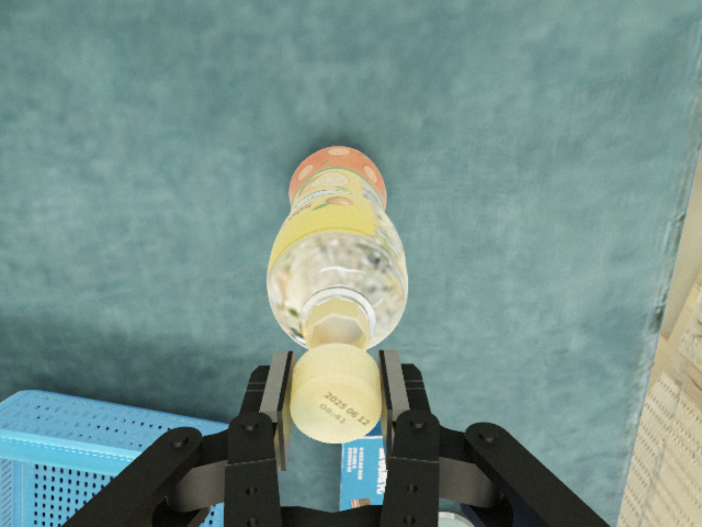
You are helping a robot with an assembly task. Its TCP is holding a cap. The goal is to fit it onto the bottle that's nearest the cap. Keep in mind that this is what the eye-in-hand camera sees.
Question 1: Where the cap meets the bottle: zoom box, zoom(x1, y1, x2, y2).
zoom(270, 260, 450, 440)
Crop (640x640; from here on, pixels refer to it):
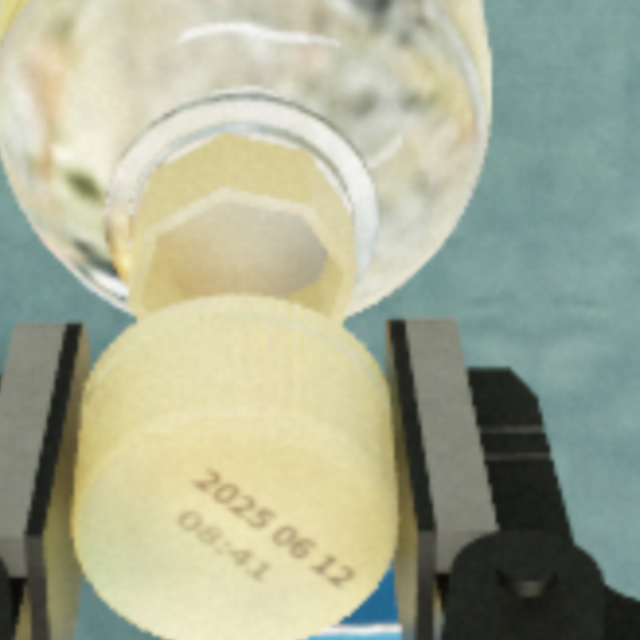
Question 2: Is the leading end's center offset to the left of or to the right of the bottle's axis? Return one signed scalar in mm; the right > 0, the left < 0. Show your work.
Leading end at (236, 418), bottle at (241, 289)
Gap along the axis ≈ 23.5 mm
Pushed straight on, it lands at (236, 291)
Its miss has a component of 4.7 px to the left
Scale that way ≈ 9.14 px/mm
Offset = 4.7 / 9.14 = 0.5 mm
=> -0.5
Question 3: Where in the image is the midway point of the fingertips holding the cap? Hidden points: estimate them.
(237, 435)
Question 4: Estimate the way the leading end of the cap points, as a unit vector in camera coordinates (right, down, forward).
[-0.02, -0.48, 0.88]
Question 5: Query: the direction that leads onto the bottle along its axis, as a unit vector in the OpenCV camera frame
[-0.02, -0.40, 0.92]
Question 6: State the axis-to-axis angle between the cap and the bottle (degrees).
5°
